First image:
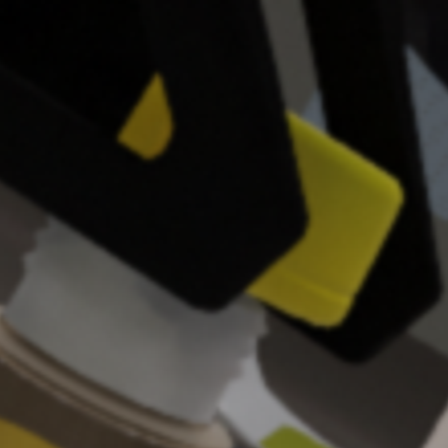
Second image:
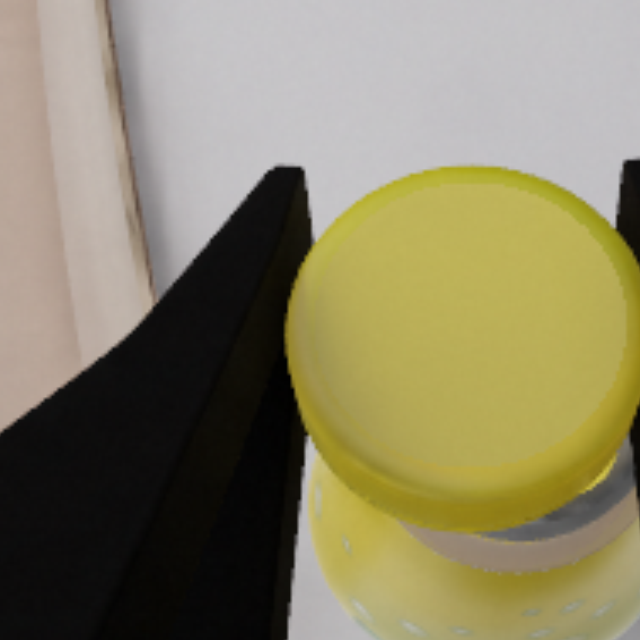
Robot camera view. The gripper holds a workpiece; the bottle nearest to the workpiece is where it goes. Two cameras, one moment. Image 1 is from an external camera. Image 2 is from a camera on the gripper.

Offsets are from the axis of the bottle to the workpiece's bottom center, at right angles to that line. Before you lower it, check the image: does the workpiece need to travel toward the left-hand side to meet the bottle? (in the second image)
No
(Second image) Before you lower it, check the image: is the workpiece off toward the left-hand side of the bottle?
Yes
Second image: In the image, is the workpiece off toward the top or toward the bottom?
Top
